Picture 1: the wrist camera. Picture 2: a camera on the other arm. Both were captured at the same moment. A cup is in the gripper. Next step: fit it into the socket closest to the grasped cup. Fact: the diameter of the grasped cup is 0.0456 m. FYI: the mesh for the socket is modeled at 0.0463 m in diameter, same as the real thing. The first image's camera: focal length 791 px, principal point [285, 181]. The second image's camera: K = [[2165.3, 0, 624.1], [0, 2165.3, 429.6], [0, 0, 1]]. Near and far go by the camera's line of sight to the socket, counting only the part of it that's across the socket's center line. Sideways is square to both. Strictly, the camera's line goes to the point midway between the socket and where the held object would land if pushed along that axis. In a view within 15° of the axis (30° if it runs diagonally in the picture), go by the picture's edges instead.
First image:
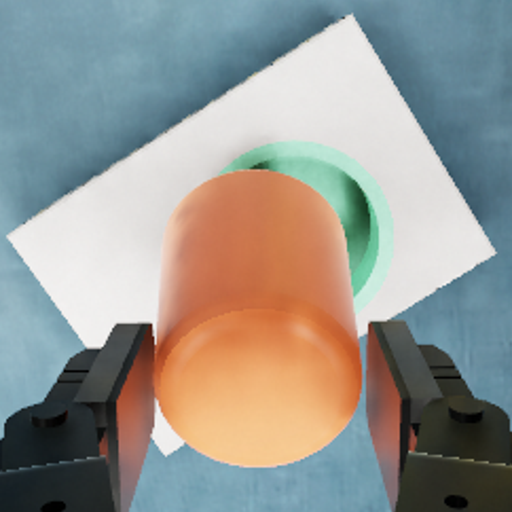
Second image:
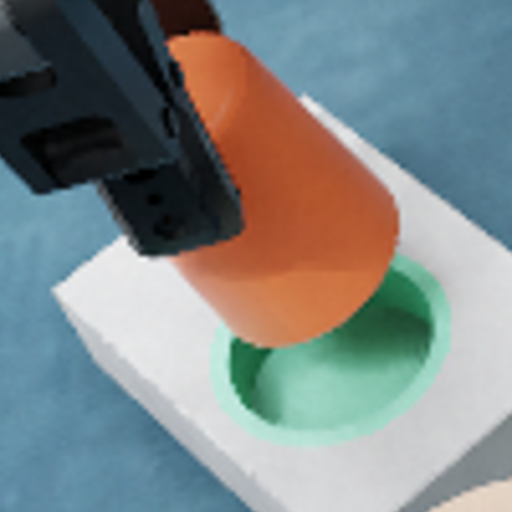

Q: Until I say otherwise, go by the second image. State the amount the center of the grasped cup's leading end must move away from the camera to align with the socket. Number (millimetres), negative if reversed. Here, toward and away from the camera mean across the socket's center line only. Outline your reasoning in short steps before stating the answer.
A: The second image: leading end at [307, 256], socket at [330, 343]
The first image: leading end at [254, 252], socket at [294, 240]
Let g be the gap along the axis, d the offset away from the second image's camera, and s the offset to the right in the second image
s ≈ 3.5 mm
In the second image it looks 18.7 mm out along the axis: 0.65 g + 0.76 d = 18.7
In the first image it looks -10.2 mm across the axis (right is positive): -1.0 d - 0.05 s = -10.2
Solving: g = 17.0 mm, d = 10.0 mm
Answer: -10.0
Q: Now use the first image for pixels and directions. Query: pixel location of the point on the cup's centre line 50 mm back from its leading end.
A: [251, 382]
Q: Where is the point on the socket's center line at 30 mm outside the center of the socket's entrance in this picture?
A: [299, 271]
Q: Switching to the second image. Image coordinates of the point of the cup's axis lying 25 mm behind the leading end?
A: [243, 190]
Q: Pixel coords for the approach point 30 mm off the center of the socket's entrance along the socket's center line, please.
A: [289, 257]
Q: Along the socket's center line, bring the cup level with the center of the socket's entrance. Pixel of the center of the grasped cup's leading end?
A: [330, 305]
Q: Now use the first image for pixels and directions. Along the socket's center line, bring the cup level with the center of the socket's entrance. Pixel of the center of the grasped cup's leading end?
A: [254, 236]
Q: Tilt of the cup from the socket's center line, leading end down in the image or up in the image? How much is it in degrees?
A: up, 15°
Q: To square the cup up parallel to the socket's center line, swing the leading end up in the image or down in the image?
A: down
